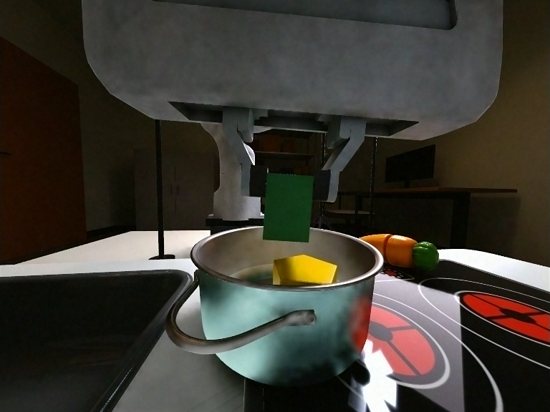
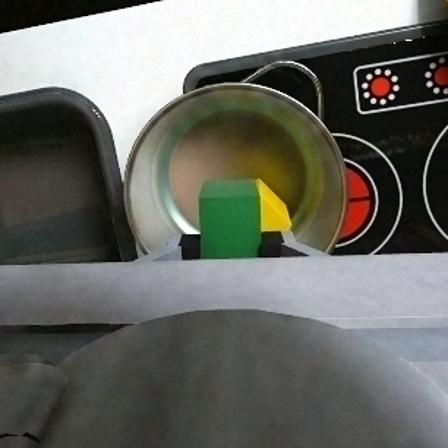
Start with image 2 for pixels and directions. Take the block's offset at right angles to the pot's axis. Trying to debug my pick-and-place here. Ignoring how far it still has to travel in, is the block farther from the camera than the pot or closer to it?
Farther

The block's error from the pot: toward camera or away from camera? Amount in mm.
Away from camera, 7 mm.

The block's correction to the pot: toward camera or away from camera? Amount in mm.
Toward camera, 7 mm.

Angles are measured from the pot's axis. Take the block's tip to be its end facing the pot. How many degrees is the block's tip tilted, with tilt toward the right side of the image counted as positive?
-3°

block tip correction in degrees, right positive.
3

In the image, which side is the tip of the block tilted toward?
Left

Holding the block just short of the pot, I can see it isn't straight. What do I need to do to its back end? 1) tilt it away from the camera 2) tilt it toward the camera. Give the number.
1
